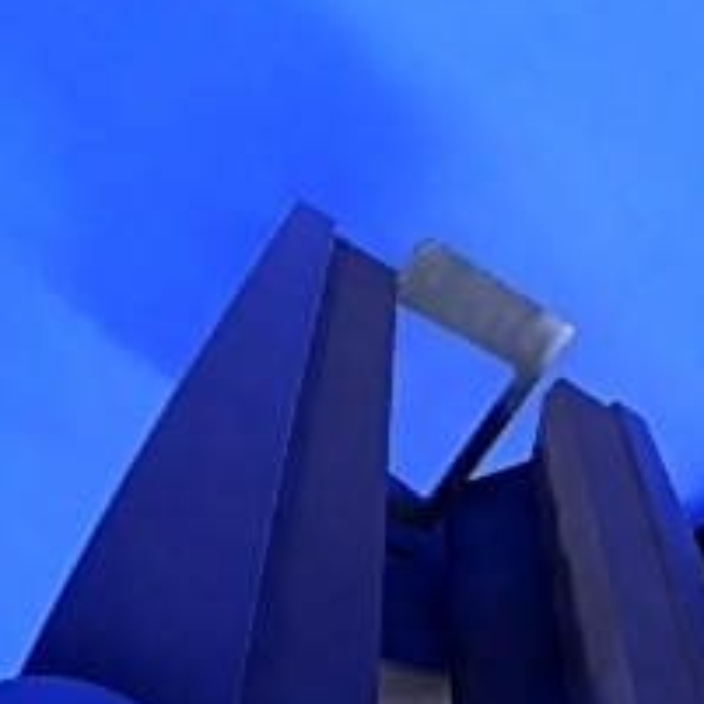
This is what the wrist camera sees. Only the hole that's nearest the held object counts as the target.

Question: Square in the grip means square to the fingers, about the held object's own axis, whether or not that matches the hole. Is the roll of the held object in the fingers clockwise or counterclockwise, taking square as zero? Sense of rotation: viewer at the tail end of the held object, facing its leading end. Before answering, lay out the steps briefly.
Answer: Across its leading end, its midline runs from (338, 501) to (427, 531)
Square in the fingers, that would run from (335, 491) to (431, 540)
So it's rolled about 18° counterclockwise
So: Counterclockwise
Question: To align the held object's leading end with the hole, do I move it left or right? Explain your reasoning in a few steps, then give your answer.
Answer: Leading end at (384, 516), hole at (354, 530)
Gap along the axis ≈ 2.3 mm
Pushed straight in, it lands at (374, 531)
Its miss has a component of 17.4 px right
Scale that way ≈ 8.93 px/mm
Offset = 17.4 / 8.93 = 1.9 mm
So: Left
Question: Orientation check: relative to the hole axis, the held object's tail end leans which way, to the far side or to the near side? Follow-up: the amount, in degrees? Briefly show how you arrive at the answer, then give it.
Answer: If it were straight, the held object would be seen about 66° from end-on
It's seen about 69° from end-on
Its tail end leans 69 - 66 = 3° to the far side, so its leading end points to the near side
So: 3 deg to the far side
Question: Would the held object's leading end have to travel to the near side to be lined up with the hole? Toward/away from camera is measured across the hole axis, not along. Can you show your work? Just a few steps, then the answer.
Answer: Leading end at (384, 516), hole at (354, 530)
Gap along the axis ≈ 2.3 mm
Pushed straight in, it lands at (374, 531)
Its miss has a component of 10.0 px to the far side
Scale that way ≈ 3.82 px/mm
Offset = 10.0 / 3.82 = 2.6 mm
So: Yes
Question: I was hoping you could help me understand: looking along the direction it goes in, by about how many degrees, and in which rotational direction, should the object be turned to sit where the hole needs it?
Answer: 18° clockwise
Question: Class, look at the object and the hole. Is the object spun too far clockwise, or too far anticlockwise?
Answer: anticlockwise
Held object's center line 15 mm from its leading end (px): (459, 409)
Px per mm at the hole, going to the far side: 3.9
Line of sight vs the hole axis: 64 deg
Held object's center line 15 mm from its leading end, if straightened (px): (458, 410)
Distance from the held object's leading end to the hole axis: 3.3 mm
